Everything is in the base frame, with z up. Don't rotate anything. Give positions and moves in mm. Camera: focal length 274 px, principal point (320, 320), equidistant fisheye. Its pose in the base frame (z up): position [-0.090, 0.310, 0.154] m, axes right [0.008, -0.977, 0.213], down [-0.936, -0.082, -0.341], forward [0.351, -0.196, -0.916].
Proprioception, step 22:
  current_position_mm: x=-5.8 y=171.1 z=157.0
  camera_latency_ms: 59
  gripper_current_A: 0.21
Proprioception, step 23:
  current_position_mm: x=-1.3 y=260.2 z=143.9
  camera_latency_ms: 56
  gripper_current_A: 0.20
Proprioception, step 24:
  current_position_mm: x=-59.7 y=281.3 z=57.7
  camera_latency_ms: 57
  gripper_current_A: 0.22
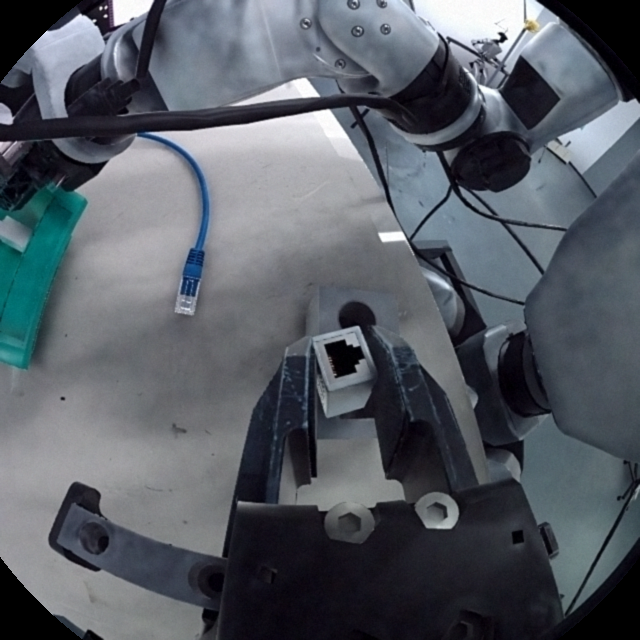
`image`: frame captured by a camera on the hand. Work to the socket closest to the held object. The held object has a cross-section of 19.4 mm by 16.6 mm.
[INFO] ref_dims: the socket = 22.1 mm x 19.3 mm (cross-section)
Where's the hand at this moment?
x=-59.7 y=281.3 z=57.7

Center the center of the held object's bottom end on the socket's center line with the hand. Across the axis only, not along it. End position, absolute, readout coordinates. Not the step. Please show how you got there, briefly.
Now at x=-59.7 y=281.3 z=57.7
Move by x=-0.6 y=-11.6 z=0.0
x: -59.7 - 0.6 = -60.3
y: 281.3 - 11.6 = 269.7
z: 57.7 + 0.0 = 57.7
Answer: x=-60.3 y=269.7 z=57.7

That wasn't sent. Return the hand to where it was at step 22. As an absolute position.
x=-5.8 y=171.1 z=157.0

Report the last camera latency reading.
57 ms
